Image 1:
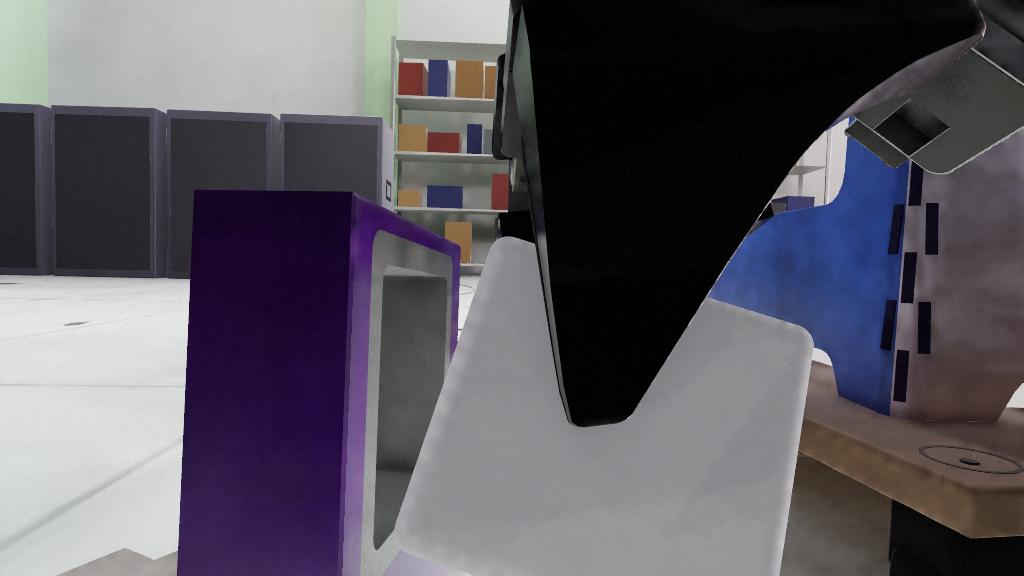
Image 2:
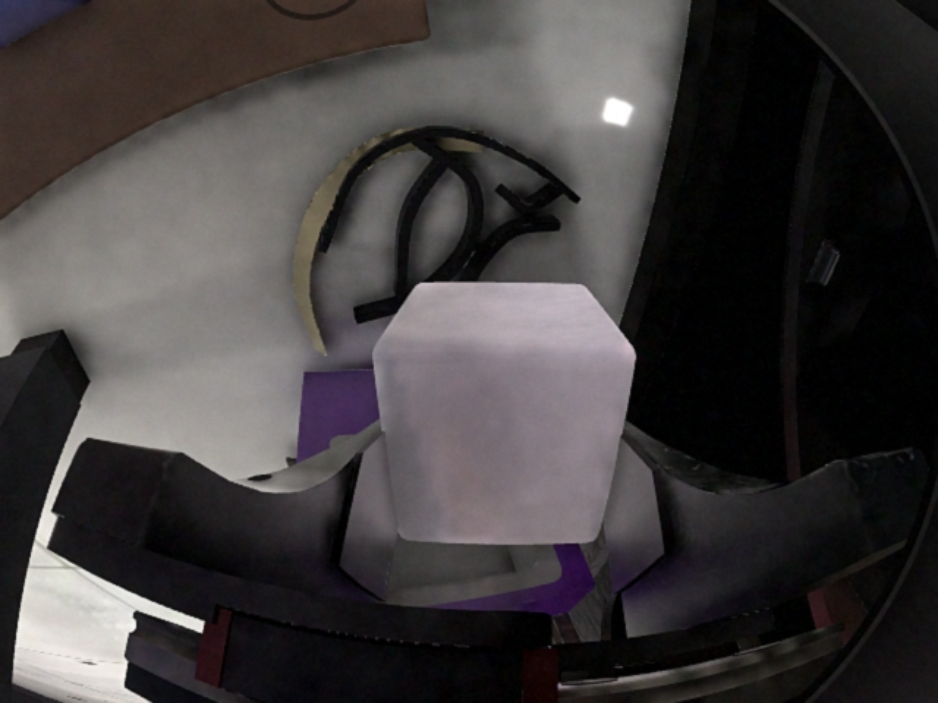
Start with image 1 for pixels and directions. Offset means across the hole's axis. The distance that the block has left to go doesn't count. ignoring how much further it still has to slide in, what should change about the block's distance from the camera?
make it farther
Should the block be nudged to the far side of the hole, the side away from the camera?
Yes
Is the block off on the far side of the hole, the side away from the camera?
No
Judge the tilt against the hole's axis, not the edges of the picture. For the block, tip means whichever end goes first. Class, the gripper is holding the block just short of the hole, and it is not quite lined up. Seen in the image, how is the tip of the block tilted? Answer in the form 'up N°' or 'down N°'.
up 15°
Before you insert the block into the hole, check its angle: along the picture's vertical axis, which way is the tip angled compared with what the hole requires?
Up
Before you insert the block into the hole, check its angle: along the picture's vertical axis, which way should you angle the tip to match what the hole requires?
Down
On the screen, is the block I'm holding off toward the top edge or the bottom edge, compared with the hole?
bottom
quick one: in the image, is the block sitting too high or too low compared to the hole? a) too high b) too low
b
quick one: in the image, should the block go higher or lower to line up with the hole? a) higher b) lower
a
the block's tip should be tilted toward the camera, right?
no
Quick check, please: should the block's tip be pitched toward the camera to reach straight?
No
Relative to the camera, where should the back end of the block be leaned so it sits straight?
Toward the camera
